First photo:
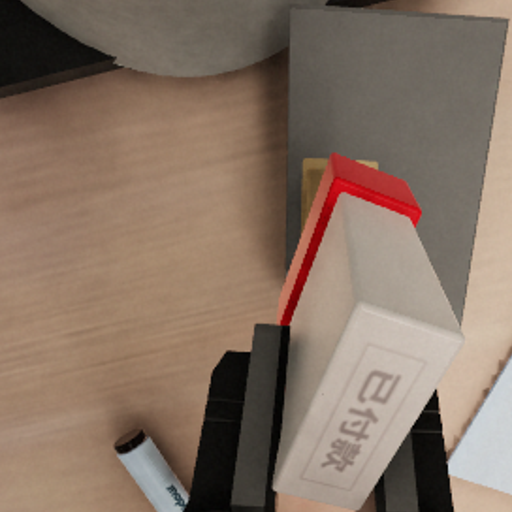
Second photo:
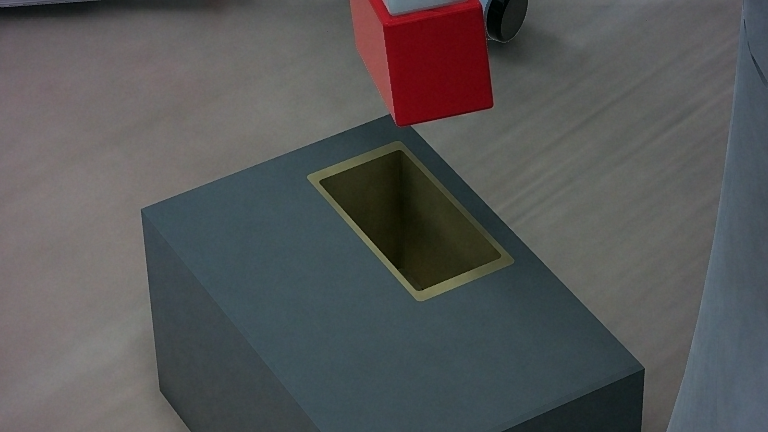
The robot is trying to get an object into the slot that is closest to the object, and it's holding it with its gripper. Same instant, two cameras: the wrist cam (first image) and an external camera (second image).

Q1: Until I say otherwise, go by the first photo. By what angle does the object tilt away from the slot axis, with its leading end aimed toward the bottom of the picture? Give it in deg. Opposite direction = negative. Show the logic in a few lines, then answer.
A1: Leading end at (338, 244)
50 mm back along its center line: (351, 359)
If it were straight, that would be at (364, 288)
The difference has a component of 73.5 px toward the bottom of the picture
At about 6.2 px/mm, that's 73.5 / 6.2 = 11.9 mm
Its back end leans asin(11.9 / 50) = 14° that way, so its leading end points toward the top of the picture
So: -14
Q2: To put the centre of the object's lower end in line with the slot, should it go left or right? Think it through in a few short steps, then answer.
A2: Leading end at (338, 244), slot at (336, 238)
Gap along the axis ≈ 35.5 mm
Pushed straight in, it lands at (329, 229)
Its miss has a component of 6.9 px left
Scale that way ≈ 3.26 px/mm
Offset = 6.9 / 3.26 = 2.1 mm
So: right
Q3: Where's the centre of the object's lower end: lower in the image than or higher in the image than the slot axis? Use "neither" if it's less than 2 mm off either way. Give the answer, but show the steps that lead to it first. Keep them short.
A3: Leading end at (338, 244), slot at (336, 238)
Gap along the axis ≈ 35.5 mm
Pushed straight in, it lands at (329, 229)
Its miss has a component of 9.4 px toward the top of the picture
Scale that way ≈ 3.39 px/mm
Offset = 9.4 / 3.39 = 2.8 mm
So: higher
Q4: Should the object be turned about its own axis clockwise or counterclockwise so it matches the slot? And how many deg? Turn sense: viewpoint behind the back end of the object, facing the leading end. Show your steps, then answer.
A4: Across its leading end, its midline runs from (302, 231) to (373, 257)
Matched to the slot, that would run from (300, 242) to (376, 246)
So it's rolled about 17° clockwise
So: 17 deg counterclockwise
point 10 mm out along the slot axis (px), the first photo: (339, 242)
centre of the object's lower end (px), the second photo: (423, 78)
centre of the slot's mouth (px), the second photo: (408, 218)
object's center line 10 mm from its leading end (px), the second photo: (417, 29)
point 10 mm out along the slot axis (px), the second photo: (408, 179)
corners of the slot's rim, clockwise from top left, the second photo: (317, 181), (400, 148), (503, 256), (417, 292)
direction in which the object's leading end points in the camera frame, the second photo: [0.12, 0.88, 0.47]
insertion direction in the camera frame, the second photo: [0.02, 0.76, 0.65]
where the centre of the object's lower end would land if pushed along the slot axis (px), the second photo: (425, 221)
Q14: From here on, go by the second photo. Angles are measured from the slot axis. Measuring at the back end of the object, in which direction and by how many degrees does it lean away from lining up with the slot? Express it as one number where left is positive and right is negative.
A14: +6°
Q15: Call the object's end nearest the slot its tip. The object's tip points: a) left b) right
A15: b
